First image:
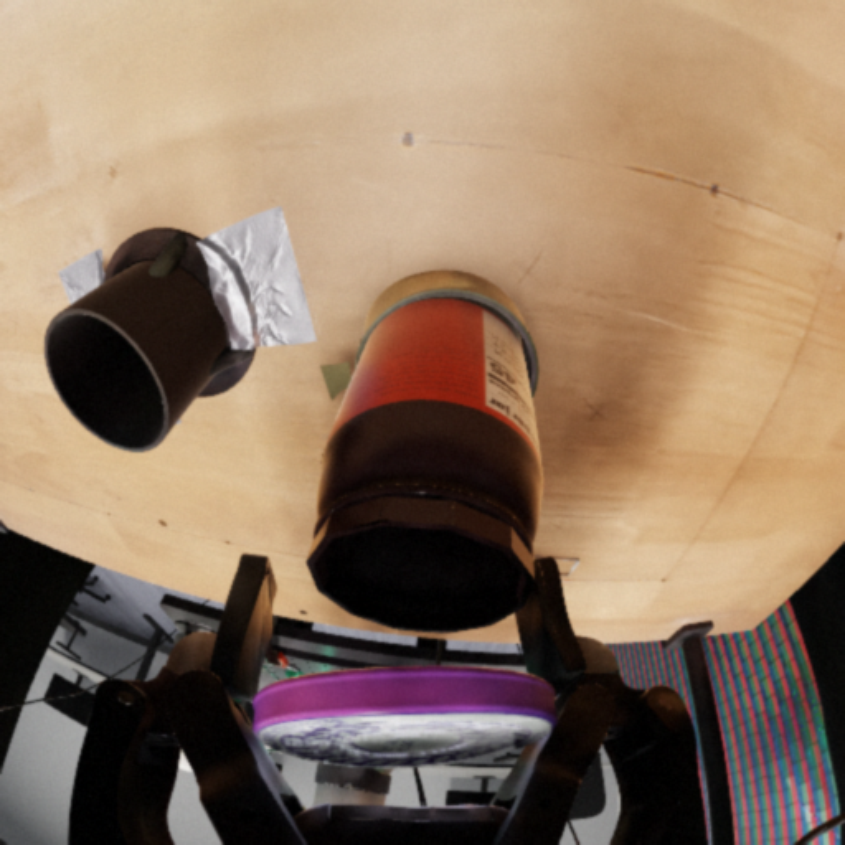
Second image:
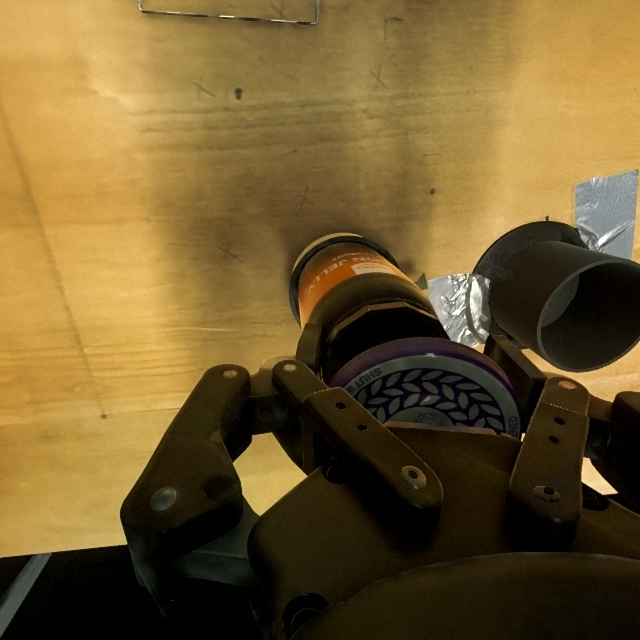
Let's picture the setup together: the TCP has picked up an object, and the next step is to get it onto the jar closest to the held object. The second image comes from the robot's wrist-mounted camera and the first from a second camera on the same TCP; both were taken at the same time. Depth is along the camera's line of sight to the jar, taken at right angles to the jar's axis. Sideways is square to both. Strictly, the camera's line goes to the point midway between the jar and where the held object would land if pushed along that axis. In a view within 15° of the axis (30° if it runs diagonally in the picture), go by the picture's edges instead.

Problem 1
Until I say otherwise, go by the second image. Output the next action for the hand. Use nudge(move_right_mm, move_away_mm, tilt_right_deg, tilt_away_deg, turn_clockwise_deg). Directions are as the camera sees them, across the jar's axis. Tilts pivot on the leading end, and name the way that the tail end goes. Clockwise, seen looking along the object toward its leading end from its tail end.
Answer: nudge(0.8, -0.2, 9, 1, 0)
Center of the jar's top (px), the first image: (417, 589)
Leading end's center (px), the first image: (404, 716)
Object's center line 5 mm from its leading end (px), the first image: (405, 736)
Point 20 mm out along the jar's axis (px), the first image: (409, 658)
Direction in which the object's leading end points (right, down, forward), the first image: [-0.06, -0.60, 0.80]
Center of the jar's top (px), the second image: (389, 371)
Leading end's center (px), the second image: (414, 422)
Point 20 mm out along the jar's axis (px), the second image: (403, 397)
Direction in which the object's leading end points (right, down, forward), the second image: [0.07, -0.41, 0.91]
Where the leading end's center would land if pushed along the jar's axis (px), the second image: (388, 372)
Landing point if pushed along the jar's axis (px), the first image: (420, 588)

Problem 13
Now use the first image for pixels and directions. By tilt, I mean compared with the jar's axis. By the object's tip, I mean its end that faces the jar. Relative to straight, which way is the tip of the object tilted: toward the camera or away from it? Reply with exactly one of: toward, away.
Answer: away
